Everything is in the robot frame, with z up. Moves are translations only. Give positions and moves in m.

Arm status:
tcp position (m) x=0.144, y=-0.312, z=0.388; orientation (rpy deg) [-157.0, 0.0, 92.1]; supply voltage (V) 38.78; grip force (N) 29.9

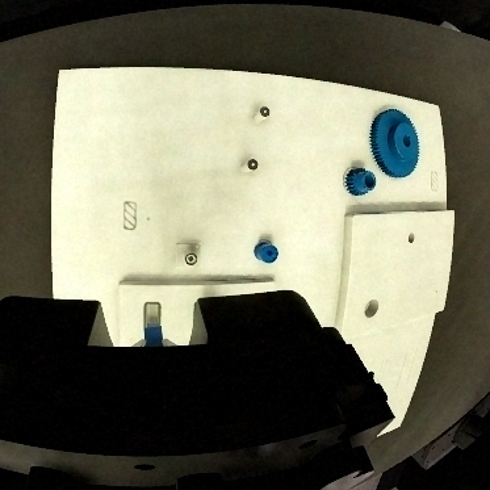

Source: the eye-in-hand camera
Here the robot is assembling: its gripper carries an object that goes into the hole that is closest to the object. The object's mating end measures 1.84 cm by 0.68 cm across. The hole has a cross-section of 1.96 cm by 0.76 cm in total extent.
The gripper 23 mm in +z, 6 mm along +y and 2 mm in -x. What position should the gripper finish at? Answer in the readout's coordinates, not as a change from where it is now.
x=0.142, y=-0.306, z=0.411
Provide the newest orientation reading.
[-157.0, 0.0, 92.1]
